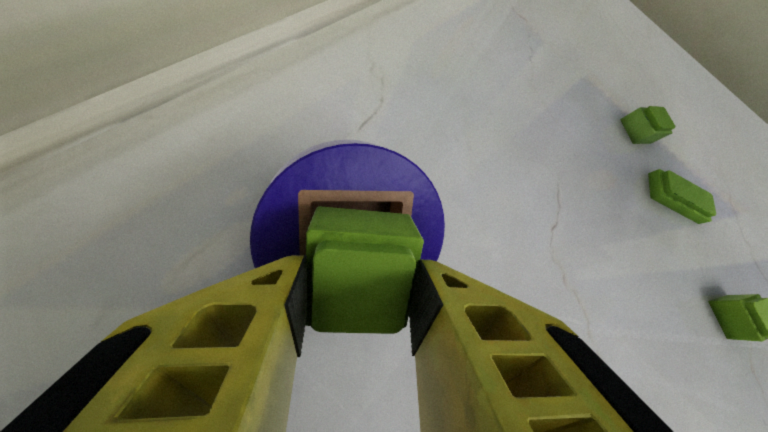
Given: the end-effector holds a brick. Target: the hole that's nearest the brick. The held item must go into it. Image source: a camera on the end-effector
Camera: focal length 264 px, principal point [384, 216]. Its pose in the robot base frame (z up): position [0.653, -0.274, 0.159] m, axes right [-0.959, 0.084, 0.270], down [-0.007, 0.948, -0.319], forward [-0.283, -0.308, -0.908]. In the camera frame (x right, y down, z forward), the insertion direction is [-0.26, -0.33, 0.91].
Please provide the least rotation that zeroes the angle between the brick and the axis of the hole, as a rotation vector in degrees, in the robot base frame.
[2, -7, 6]
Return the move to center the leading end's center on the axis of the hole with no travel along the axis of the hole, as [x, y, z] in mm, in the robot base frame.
[0.1, -0.2, 0.1]
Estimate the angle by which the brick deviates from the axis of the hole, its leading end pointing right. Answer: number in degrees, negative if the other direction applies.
+9
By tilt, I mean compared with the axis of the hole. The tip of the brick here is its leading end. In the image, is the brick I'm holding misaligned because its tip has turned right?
Yes
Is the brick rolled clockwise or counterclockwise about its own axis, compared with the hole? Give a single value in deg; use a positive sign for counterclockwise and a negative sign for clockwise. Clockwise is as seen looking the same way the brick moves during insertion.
-3
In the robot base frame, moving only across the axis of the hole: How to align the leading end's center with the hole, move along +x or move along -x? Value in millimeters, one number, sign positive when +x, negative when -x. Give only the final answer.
+0.1
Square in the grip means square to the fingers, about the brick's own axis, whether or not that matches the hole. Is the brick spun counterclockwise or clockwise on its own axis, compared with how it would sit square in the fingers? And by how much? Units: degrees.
1° clockwise
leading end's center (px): [360, 251]
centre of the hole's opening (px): [356, 244]
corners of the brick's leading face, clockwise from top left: [316, 205], [411, 214], [397, 291], [312, 287]
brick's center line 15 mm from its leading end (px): [361, 276]
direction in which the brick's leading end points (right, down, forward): [-0.10, -0.36, 0.93]
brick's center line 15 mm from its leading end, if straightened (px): [369, 274]
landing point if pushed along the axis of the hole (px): [357, 244]
